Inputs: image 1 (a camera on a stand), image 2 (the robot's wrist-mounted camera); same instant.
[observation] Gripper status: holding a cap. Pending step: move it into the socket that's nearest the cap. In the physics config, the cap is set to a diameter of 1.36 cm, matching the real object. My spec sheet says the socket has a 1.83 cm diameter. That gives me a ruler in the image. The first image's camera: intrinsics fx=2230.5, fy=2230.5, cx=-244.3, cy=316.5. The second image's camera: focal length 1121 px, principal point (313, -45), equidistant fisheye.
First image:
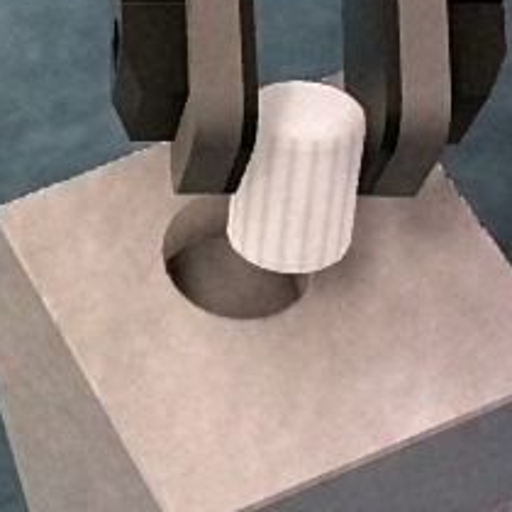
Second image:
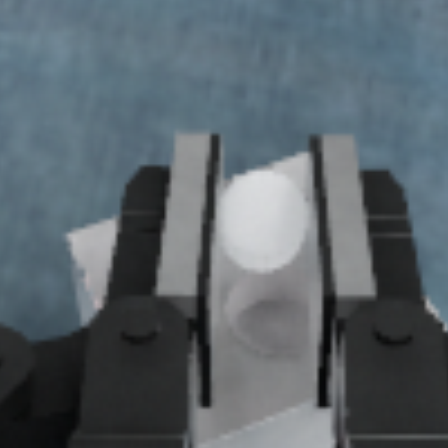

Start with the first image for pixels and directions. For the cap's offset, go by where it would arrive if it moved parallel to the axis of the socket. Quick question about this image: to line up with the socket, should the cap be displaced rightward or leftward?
It should be displaced leftward.
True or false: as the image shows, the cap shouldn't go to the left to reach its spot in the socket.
False
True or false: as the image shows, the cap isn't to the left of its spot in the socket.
True
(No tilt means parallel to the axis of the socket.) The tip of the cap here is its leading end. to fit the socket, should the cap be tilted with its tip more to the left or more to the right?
left
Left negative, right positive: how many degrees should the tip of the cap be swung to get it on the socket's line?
-7°
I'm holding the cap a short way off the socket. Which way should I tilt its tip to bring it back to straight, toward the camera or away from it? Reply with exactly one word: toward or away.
away
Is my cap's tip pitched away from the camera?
No.
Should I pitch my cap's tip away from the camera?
Yes.
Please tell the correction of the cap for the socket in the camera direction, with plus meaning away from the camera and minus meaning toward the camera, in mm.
+6 mm
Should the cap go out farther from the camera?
Yes
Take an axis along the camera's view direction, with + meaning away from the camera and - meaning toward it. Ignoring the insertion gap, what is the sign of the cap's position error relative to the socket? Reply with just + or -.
-
